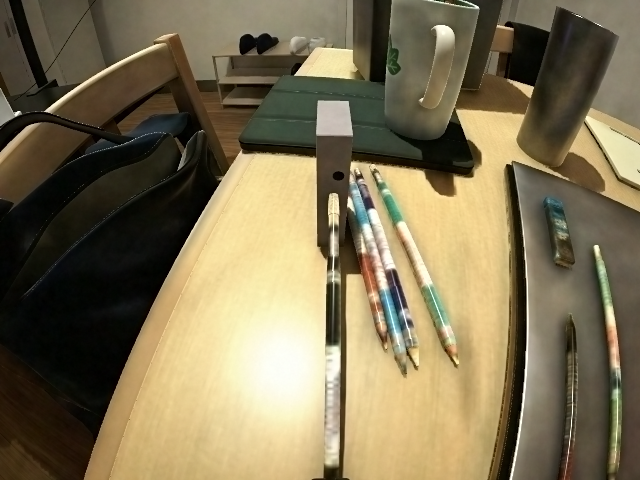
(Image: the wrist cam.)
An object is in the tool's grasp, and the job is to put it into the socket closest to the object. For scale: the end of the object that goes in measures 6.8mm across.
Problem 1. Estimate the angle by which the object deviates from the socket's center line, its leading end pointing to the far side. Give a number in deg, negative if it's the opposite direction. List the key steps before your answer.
If it were straight, the object would be seen about 42° from end-on
It's seen about 55° from end-on
Its rear end leans 55 - 42 = 13° to the far side, so its leading end points to the near side
Final answer: -13
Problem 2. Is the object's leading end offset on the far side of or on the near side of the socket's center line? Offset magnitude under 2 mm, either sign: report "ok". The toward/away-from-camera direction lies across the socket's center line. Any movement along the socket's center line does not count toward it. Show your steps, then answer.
Leading end at (333, 194), socket at (338, 176)
Gap along the axis ≈ 7.3 mm
Pushed straight in, it lands at (333, 187)
Its miss has a component of 10.9 px to the far side
Scale that way ≈ 1.22 px/mm
Offset = 10.9 / 1.22 = 8.9 mm
Final answer: far side
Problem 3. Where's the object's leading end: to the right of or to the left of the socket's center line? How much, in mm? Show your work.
Leading end at (333, 194), socket at (338, 176)
Gap along the axis ≈ 7.3 mm
Pushed straight in, it lands at (333, 187)
Its miss has a component of 5.3 px left
Scale that way ≈ 1.61 px/mm
Offset = 5.3 / 1.61 = 3.3 mm
Final answer: left, 3.3 mm
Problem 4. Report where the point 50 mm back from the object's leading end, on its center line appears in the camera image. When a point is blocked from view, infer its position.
(333, 271)
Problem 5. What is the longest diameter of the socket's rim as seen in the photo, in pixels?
12 px
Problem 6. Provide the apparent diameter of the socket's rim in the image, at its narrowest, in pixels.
9 px
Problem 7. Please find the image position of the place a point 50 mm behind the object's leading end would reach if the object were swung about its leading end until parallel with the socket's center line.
(334, 261)
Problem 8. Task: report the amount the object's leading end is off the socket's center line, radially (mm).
9.5 mm
